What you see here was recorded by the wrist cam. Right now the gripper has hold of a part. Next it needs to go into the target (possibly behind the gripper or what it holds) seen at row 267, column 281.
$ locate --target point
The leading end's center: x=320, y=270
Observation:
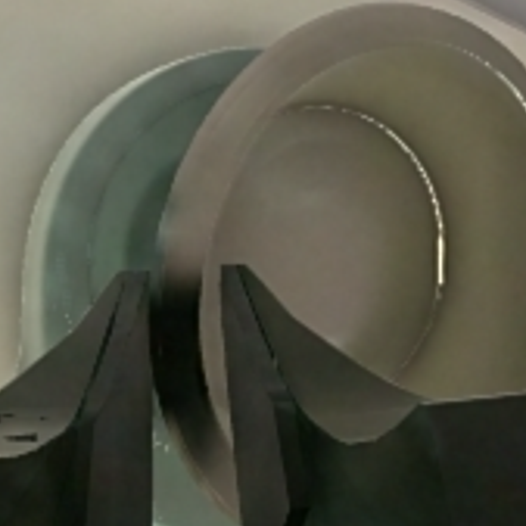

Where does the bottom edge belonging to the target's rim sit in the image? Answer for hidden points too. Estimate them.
x=261, y=455
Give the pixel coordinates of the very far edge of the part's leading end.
x=441, y=279
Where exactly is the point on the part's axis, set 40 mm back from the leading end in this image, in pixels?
x=416, y=293
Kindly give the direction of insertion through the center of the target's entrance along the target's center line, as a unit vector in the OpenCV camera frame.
[-0.22, -0.01, 0.98]
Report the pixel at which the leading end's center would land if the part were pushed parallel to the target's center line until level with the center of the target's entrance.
x=284, y=266
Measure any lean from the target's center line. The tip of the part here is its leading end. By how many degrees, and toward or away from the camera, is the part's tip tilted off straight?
14 degrees, toward the camera.
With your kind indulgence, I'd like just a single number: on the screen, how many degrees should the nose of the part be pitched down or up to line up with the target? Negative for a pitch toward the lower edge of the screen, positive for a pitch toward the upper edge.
-5°
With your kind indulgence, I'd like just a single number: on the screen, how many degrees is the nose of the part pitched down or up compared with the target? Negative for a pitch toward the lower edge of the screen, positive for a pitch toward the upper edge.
+5°
